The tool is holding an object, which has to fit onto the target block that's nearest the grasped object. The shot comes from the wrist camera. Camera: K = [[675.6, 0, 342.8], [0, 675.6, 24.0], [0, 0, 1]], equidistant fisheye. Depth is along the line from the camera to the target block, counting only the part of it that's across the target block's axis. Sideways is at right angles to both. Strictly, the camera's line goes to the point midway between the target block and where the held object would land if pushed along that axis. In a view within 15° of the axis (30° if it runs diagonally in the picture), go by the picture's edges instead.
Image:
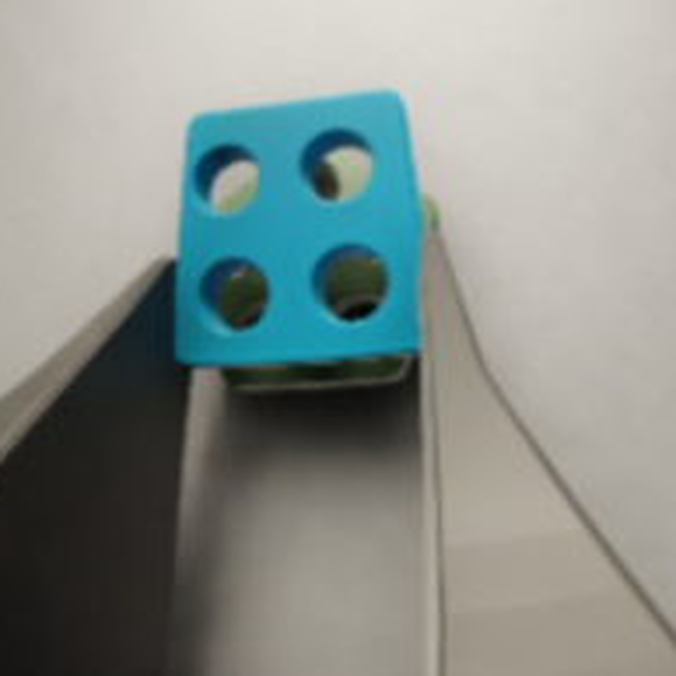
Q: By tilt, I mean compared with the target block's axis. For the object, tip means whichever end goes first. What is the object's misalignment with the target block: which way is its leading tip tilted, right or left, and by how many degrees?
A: Right, 6.7 degrees
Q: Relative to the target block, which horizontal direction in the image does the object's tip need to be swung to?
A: Left
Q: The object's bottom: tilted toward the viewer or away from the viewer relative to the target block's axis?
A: Away
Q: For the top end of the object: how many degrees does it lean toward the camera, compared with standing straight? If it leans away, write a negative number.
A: +4.7°
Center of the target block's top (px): (307, 264)
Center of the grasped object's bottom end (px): (304, 235)
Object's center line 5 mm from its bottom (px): (296, 229)
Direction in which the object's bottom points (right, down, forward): [0.21, 0.48, 0.85]
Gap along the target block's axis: 11.1 mm
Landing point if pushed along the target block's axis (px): (316, 255)
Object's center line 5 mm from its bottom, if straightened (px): (297, 226)
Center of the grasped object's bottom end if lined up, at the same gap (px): (294, 245)
